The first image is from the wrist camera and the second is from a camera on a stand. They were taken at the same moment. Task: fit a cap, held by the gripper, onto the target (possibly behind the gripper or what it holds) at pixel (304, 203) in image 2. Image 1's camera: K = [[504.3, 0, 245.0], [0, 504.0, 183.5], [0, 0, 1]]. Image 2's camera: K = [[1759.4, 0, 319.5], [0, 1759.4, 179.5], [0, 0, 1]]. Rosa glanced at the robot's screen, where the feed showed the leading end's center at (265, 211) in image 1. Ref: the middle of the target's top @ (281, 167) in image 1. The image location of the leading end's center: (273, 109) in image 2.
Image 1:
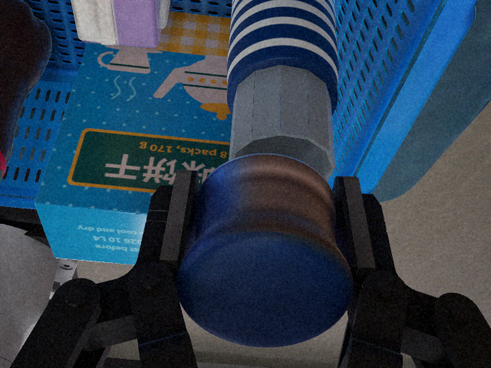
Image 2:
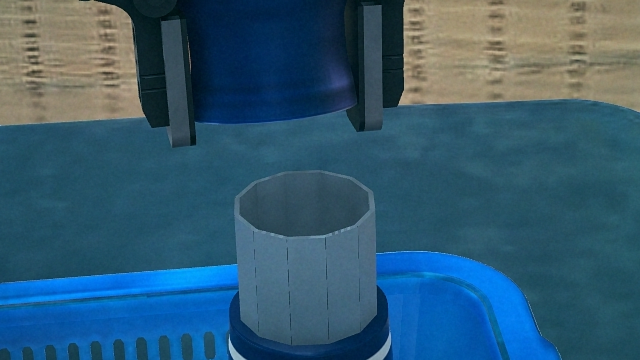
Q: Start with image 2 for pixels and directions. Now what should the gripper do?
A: Tilt the cap's tail end 3° right and 18° towards the camera, pivoting on its leading end. Shift the cap 7 mm right and 8 mm towards the camera. Then slide it straight on.
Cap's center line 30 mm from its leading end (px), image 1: (264, 277)
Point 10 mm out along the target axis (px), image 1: (281, 189)
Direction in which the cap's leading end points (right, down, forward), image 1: [0.04, -0.60, 0.80]
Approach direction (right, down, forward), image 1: [0.05, -0.82, 0.57]
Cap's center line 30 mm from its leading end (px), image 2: (263, 2)
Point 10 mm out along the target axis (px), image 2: (303, 172)
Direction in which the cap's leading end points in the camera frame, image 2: [0.09, 0.98, 0.18]
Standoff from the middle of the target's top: 26 mm
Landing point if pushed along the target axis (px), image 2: (277, 190)
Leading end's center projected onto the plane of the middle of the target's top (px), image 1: (267, 151)
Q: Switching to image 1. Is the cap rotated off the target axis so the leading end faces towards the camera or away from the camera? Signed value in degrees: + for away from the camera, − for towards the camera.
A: 18
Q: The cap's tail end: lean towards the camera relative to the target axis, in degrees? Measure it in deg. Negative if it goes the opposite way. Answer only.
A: 18
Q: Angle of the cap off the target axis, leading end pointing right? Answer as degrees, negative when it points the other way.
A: -1
